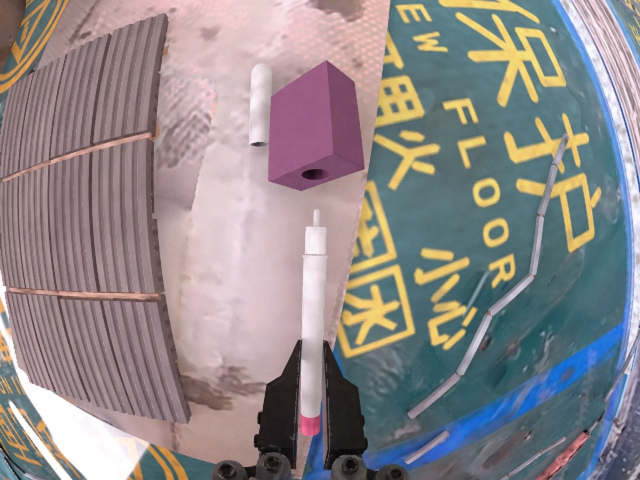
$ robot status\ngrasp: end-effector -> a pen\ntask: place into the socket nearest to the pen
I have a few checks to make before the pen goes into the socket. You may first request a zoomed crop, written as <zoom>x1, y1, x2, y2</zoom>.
<zoom>230, 100, 430, 300</zoom>
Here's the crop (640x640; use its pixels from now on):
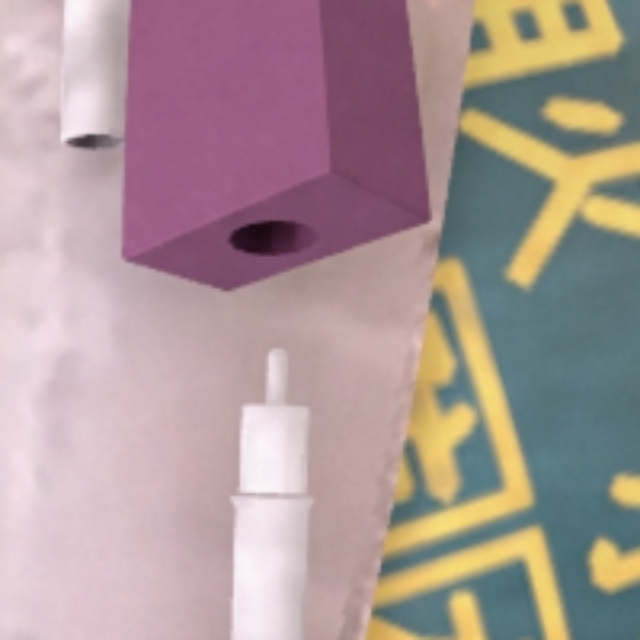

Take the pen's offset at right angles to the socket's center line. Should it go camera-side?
Yes.

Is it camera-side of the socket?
No.

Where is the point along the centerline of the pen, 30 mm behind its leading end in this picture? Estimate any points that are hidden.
[270, 559]

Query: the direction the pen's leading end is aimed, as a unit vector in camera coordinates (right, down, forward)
[0.03, -1.00, 0.02]

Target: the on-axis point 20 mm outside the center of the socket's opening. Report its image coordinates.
[278, 376]

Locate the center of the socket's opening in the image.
[273, 238]

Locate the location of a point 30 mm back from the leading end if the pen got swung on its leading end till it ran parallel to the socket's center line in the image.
[286, 560]

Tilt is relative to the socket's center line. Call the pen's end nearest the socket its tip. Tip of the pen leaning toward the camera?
Yes

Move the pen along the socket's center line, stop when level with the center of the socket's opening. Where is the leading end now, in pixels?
[274, 255]

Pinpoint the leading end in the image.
[277, 348]

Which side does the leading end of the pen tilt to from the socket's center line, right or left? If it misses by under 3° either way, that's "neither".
right

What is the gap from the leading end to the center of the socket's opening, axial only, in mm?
14.3 mm

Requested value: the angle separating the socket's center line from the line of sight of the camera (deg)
67°

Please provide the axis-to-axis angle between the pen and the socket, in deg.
9°
